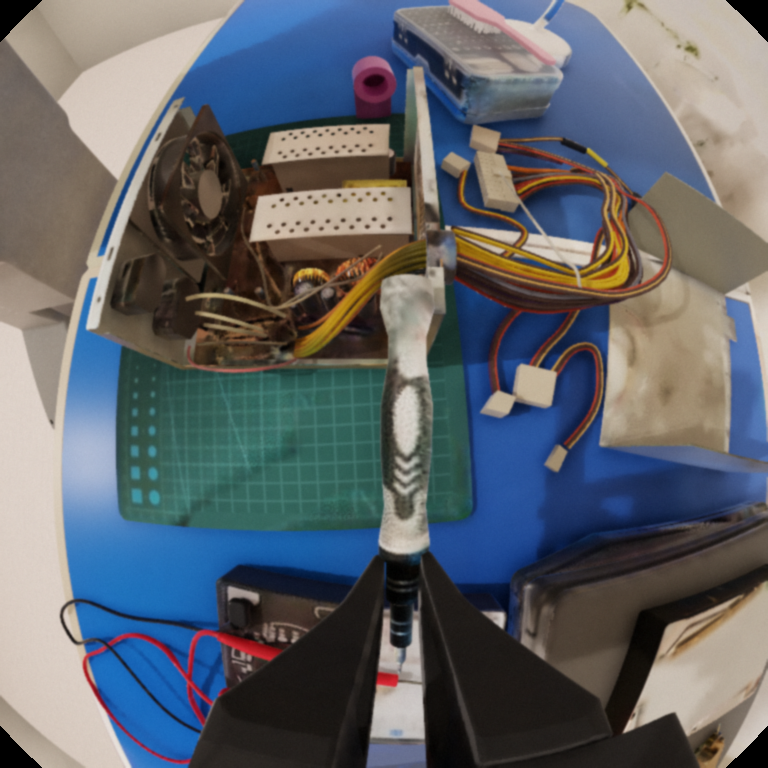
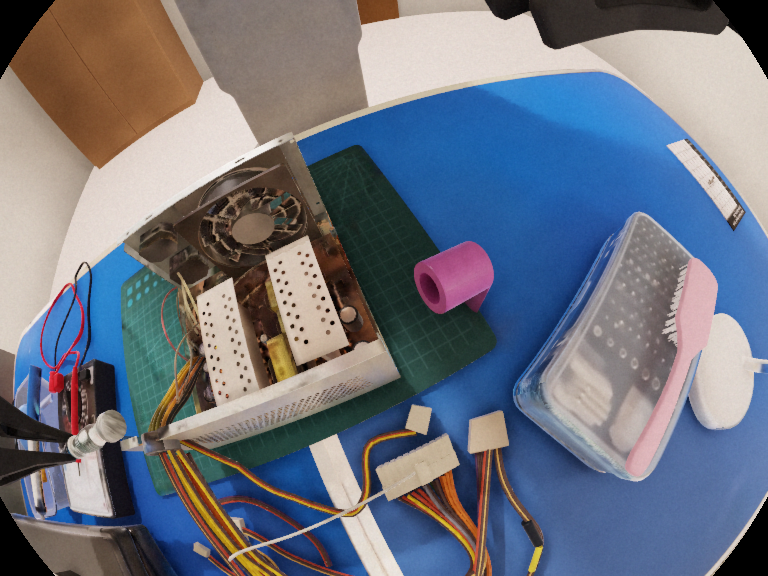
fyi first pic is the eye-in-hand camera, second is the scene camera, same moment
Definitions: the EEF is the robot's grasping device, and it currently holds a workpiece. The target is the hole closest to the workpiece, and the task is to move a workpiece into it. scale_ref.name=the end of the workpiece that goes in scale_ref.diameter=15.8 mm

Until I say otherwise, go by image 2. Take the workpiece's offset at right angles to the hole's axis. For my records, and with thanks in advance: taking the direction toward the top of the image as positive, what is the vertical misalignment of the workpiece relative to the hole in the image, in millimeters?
+4.5 mm

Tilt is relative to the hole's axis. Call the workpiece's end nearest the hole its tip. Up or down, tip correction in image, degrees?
Down 2°

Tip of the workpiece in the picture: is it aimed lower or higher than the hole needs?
higher

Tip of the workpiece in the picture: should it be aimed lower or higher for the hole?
lower

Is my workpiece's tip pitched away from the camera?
No.

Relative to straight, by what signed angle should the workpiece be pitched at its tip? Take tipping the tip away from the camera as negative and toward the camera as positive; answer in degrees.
-24°
